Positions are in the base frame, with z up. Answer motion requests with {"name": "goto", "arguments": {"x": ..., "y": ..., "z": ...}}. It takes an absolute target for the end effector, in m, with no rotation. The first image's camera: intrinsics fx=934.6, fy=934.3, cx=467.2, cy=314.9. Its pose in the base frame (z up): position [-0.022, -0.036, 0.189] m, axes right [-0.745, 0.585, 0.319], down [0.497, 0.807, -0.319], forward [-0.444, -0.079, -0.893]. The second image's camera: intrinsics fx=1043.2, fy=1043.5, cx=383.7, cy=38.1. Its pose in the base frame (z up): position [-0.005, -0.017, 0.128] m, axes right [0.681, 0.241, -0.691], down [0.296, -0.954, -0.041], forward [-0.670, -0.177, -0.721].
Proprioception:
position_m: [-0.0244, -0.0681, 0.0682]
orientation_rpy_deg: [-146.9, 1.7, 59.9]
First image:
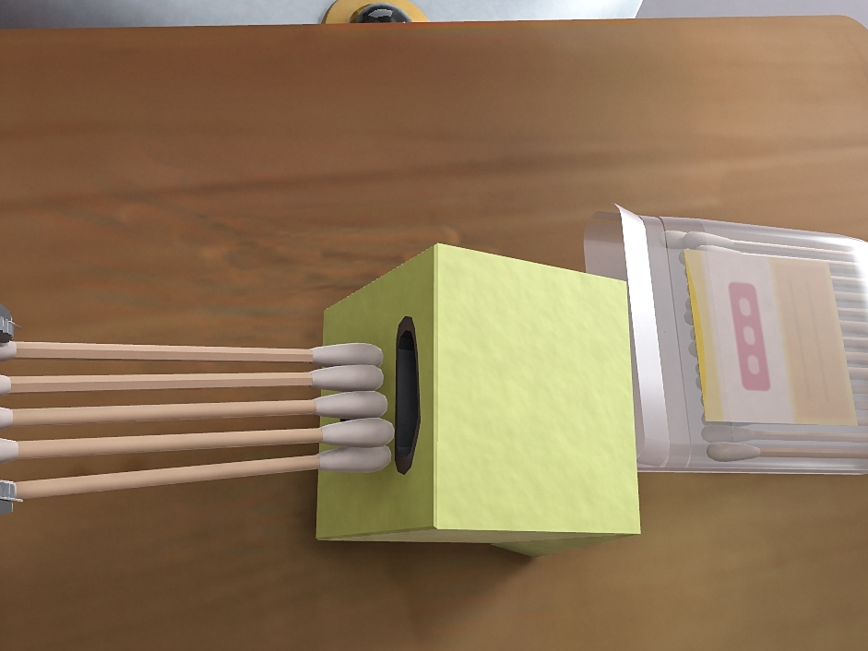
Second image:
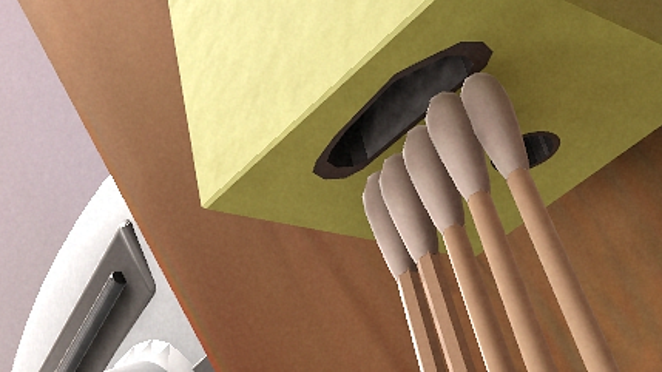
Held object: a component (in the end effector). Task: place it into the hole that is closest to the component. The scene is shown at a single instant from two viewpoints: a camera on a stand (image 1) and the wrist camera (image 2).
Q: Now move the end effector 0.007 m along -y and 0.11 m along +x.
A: {"name": "goto", "arguments": {"x": 0.0856, "y": -0.0751, "z": 0.0682}}
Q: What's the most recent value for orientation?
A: [-146.9, 1.7, 59.9]
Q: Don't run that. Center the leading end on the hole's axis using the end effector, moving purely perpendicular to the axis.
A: {"name": "goto", "arguments": {"x": -0.0258, "y": -0.0695, "z": 0.0695}}
